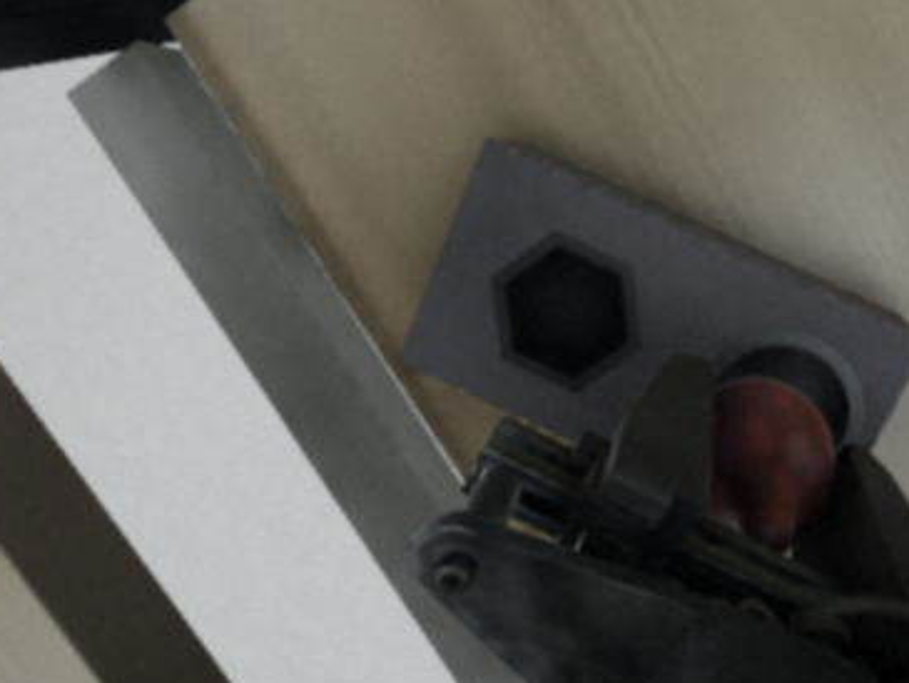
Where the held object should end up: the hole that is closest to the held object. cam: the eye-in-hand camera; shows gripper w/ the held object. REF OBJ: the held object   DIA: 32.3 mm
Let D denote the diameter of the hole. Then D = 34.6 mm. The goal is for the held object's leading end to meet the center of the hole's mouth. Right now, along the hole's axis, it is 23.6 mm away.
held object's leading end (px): (752, 435)
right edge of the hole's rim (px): (849, 407)
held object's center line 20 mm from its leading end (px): (760, 483)
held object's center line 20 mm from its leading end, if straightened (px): (753, 470)
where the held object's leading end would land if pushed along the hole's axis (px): (752, 403)

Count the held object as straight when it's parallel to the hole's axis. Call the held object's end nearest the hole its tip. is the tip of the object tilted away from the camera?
no

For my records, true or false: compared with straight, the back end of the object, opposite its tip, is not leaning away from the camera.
False

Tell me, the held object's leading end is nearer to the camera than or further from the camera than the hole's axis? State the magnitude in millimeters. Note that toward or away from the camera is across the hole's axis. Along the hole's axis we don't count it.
2.9 mm nearer
